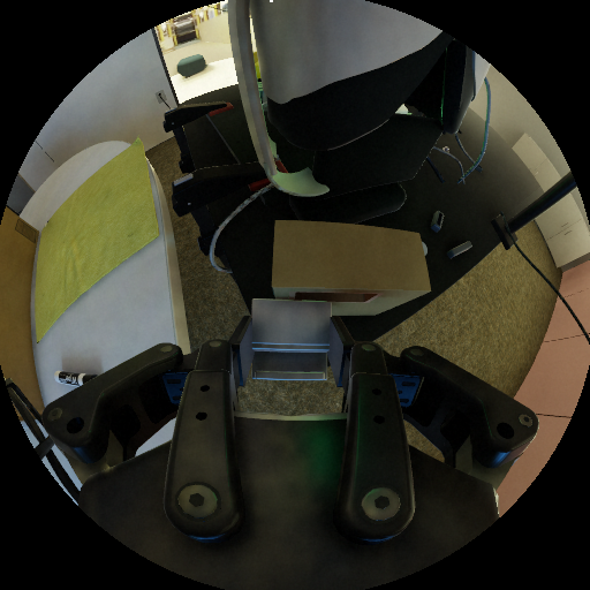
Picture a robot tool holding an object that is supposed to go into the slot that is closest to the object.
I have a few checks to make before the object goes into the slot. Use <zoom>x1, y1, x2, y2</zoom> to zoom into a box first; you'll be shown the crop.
<zoom>200, 240, 500, 540</zoom>
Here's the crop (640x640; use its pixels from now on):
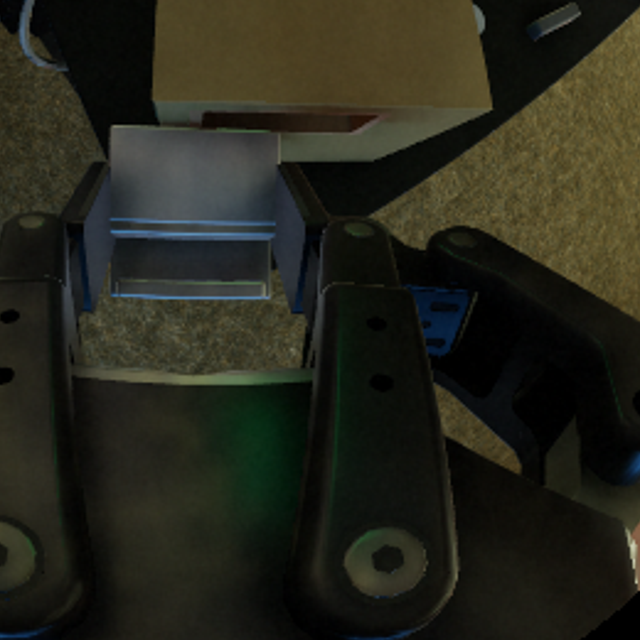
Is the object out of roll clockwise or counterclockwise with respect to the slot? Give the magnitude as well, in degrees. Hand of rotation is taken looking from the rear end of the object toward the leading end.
clockwise, 1.2 deg
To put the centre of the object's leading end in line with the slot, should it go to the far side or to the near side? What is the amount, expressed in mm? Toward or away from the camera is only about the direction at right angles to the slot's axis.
Hard to tell from this view: probably between 11.0 mm to the near side and 0.0 mm. A closer look or another angle would help.
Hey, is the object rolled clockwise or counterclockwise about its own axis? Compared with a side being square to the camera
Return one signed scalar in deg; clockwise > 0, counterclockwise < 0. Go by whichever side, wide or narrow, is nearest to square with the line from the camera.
2.3
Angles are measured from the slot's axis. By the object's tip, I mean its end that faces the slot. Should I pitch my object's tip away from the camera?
No.
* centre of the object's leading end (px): (194, 138)
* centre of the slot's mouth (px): (286, 123)
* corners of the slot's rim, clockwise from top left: (203, 111), (380, 115), (351, 132), (200, 130)
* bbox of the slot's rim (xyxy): [200, 111, 380, 132]
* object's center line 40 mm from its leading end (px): (191, 290)
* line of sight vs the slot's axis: 76.6 deg
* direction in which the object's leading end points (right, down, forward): [0.01, -0.93, 0.38]
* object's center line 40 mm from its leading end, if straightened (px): (192, 288)
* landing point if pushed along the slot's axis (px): (194, 128)
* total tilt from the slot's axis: 7.8 deg
